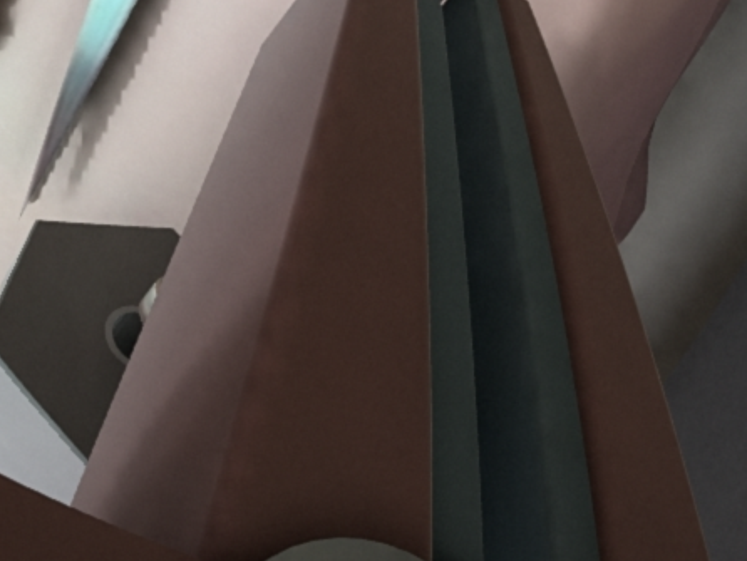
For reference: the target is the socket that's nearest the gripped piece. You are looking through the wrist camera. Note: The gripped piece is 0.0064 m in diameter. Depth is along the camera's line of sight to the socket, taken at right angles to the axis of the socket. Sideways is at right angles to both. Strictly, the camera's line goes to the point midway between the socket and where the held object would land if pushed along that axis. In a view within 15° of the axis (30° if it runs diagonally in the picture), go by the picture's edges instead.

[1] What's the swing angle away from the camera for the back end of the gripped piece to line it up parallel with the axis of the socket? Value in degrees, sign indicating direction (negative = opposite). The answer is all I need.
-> -10
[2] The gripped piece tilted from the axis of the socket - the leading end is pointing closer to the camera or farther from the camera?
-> closer
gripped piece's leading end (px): [158, 321]
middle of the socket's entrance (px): [140, 338]
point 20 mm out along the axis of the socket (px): [212, 251]
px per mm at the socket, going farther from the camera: 6.1
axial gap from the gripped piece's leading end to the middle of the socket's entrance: 4.7 mm
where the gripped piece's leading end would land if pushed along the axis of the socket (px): [143, 339]
